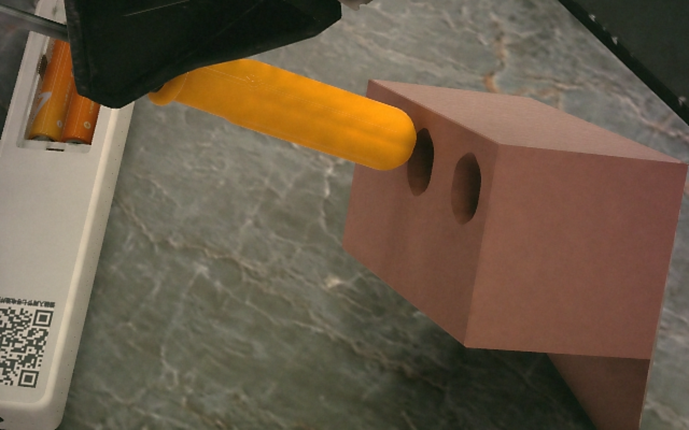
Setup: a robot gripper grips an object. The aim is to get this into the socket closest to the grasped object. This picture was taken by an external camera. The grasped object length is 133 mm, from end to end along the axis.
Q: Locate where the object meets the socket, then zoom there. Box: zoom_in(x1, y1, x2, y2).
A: zoom_in(190, 10, 510, 330)
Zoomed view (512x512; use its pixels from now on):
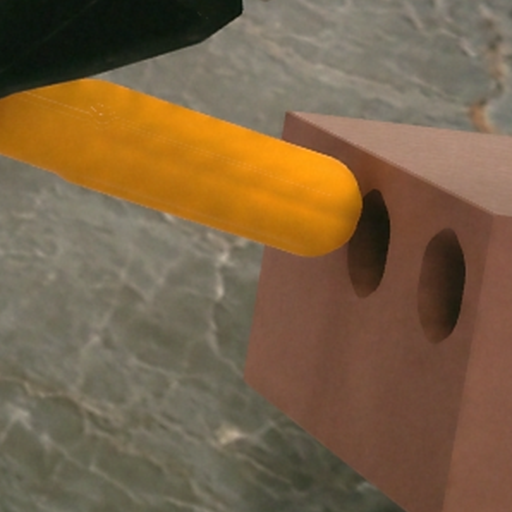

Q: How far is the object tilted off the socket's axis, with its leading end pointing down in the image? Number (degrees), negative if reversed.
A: 11

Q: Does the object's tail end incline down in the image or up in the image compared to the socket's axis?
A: up

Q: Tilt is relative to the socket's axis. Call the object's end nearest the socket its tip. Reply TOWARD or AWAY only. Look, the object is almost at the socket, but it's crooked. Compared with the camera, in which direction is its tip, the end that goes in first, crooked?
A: AWAY

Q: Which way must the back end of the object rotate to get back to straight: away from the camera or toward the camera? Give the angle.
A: Away from the camera, 8°

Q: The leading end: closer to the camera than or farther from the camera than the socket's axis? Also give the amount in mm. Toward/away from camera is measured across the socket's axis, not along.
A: farther, 5 mm

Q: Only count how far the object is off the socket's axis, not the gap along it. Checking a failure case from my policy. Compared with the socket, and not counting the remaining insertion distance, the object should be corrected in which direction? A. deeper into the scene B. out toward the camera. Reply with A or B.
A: B

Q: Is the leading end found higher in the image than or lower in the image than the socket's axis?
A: higher

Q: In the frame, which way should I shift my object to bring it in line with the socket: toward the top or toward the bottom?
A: bottom

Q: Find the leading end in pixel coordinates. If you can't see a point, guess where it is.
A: (350, 217)

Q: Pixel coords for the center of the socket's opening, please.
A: (368, 244)

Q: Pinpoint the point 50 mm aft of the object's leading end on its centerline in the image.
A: (86, 131)

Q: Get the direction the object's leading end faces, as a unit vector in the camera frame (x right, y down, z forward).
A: [0.85, 0.26, 0.46]

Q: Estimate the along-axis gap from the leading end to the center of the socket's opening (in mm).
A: 2 mm

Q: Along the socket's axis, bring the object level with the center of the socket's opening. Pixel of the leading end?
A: (359, 218)
